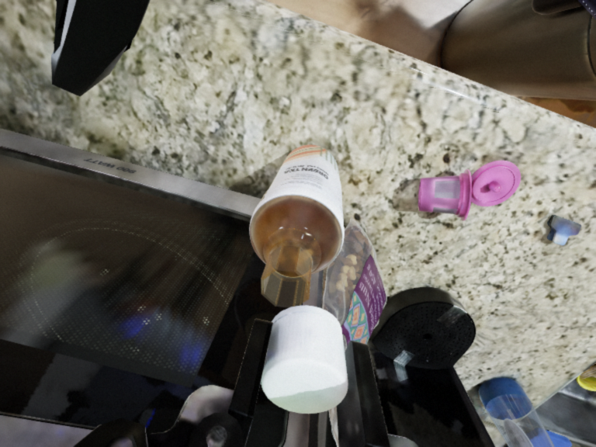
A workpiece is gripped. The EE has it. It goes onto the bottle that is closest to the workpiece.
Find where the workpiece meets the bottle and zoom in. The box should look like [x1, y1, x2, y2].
[210, 200, 400, 390]
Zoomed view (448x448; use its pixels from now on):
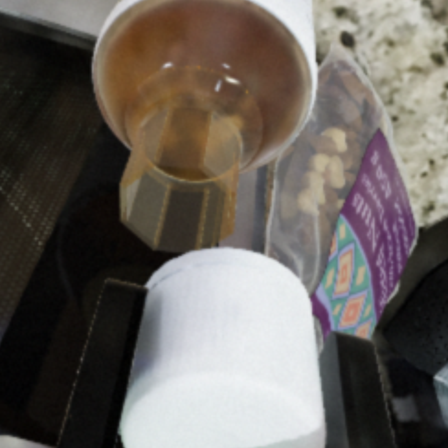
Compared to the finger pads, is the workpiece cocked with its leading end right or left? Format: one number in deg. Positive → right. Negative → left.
0
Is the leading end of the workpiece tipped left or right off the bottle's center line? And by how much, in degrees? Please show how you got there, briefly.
Leading end at (224, 311)
20 mm back along its center line: (216, 417)
If it were straight, that would be at (215, 416)
The difference has a component of 1.0 px right
At about 6.67 px/mm, that's 1.0 / 6.67 = 0.1 mm
Its back end leans asin(0.1 / 20) = 0° that way
Answer: 0 degrees
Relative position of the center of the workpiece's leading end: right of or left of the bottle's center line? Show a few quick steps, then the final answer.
Leading end at (224, 311), bottle at (177, 209)
Gap along the axis ≈ 22.6 mm
Pushed straight on, it lands at (232, 225)
Its miss has a component of 57.1 px right
Scale that way ≈ 4.81 px/mm
Offset = 57.1 / 4.81 = 11.9 mm
Answer: right
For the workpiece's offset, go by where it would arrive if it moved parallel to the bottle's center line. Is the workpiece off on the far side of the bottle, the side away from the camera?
Yes
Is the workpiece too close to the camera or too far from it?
Too far
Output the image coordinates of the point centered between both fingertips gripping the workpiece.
(224, 343)
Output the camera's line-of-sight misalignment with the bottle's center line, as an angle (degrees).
41 degrees
